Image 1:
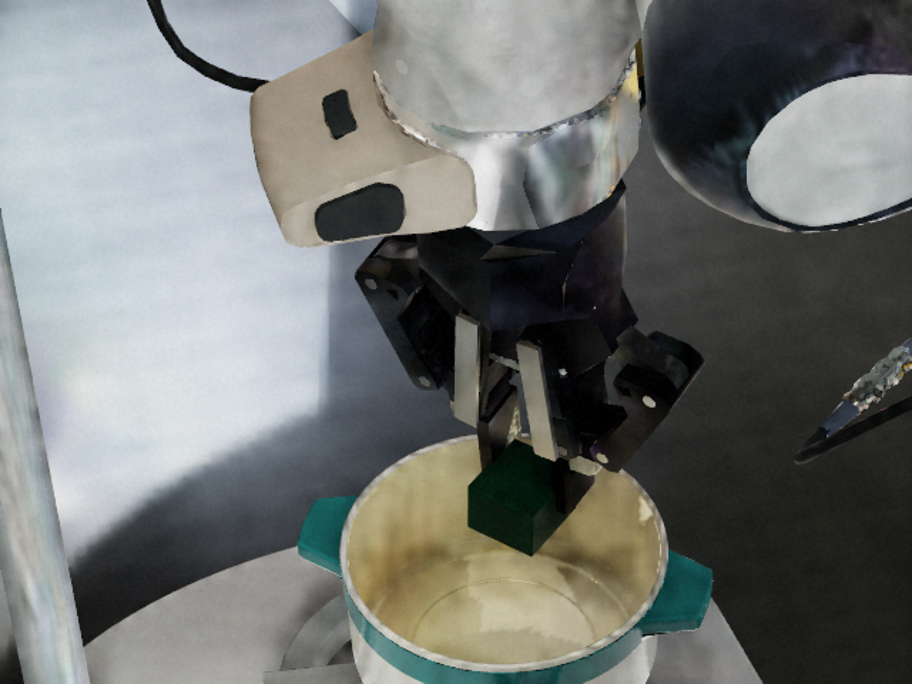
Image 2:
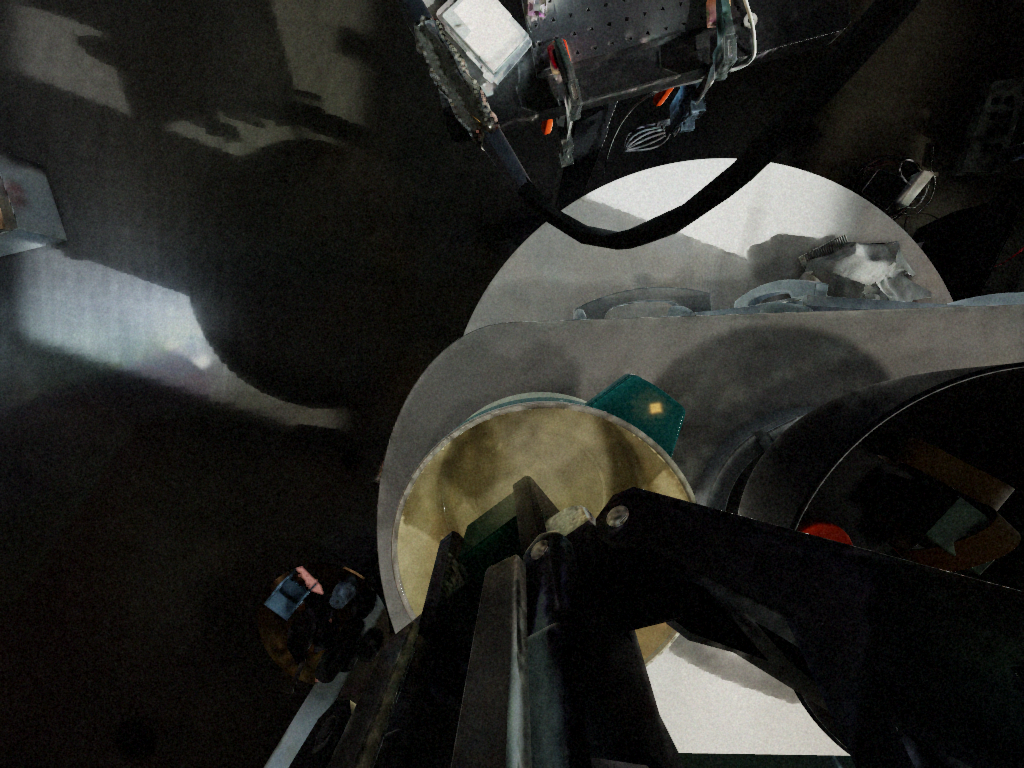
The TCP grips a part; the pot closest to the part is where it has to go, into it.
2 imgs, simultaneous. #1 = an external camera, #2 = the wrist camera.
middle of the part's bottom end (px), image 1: [522, 517]
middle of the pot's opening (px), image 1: [503, 545]
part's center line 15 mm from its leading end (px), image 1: [522, 489]
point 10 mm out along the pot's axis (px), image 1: [503, 527]
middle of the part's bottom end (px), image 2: [522, 535]
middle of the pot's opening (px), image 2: [546, 558]
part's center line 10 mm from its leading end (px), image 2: [522, 550]
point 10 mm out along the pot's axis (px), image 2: [547, 574]
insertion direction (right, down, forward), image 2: [0.04, -0.11, 0.99]
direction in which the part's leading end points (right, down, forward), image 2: [0.03, -0.10, 0.99]
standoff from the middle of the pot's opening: 2.4 mm
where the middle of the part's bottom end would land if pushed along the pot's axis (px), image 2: [522, 532]
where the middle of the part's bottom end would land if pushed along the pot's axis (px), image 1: [522, 521]
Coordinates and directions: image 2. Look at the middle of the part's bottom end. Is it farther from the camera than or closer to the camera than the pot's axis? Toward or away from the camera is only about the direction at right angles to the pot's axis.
closer
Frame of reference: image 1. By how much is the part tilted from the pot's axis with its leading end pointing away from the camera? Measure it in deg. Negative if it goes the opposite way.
0
